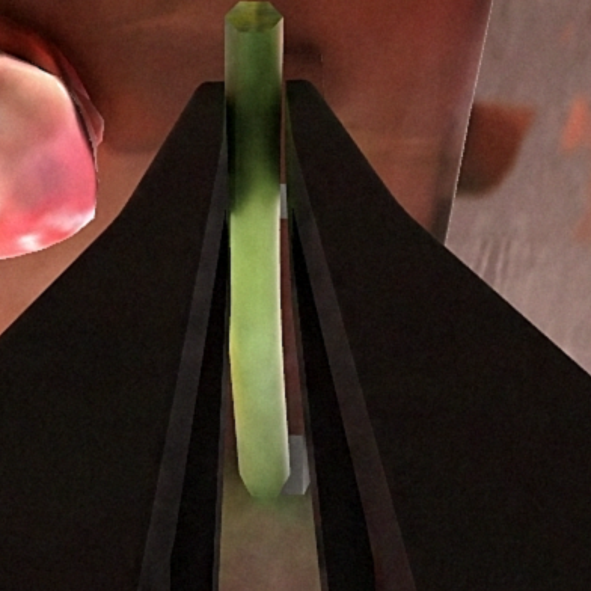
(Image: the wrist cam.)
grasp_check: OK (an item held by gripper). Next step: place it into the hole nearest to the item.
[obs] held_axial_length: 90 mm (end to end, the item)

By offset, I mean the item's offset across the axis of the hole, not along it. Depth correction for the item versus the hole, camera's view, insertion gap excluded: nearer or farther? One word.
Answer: farther

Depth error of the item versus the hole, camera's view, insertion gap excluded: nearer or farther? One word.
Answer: nearer

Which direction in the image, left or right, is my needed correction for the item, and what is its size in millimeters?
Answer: Right, 3 mm
